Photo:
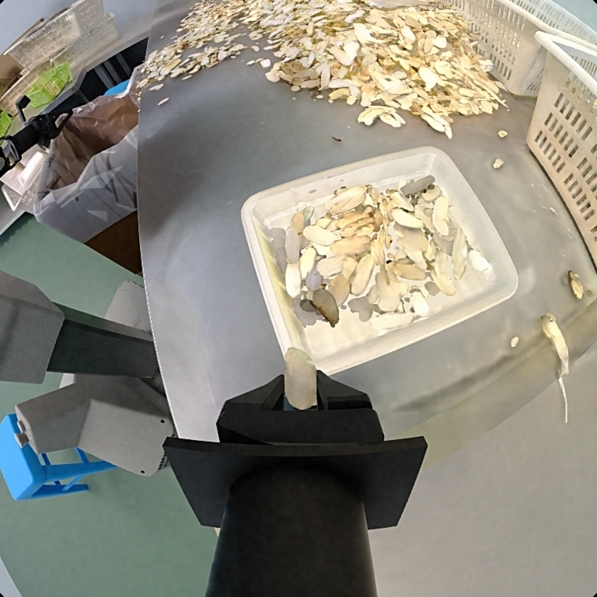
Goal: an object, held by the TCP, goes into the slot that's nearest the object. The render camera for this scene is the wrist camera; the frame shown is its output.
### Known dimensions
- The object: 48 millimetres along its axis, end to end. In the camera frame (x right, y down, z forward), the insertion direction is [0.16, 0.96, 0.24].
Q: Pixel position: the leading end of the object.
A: [304, 409]

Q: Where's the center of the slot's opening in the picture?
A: [312, 407]

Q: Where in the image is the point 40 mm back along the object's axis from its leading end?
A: [296, 357]

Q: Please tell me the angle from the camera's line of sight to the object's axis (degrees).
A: 64°

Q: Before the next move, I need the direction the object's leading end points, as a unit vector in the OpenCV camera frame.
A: [0.14, 0.99, 0.08]

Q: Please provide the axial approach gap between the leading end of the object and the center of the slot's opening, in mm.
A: 1 mm

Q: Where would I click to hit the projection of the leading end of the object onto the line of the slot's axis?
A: [311, 406]

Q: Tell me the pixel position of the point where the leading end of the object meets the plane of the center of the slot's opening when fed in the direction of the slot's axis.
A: [305, 410]

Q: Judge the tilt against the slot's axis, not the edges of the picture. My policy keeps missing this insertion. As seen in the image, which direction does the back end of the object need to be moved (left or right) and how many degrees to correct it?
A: Left, 2 degrees

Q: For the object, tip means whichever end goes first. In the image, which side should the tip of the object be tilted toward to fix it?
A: Right

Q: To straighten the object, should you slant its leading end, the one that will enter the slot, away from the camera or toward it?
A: away

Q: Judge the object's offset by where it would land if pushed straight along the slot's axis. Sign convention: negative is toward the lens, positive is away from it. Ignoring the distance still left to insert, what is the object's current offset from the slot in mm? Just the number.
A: -2

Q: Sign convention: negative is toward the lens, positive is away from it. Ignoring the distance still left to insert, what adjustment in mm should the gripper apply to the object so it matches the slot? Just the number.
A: 2

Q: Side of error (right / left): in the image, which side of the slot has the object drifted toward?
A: Left

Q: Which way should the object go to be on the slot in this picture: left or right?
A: right
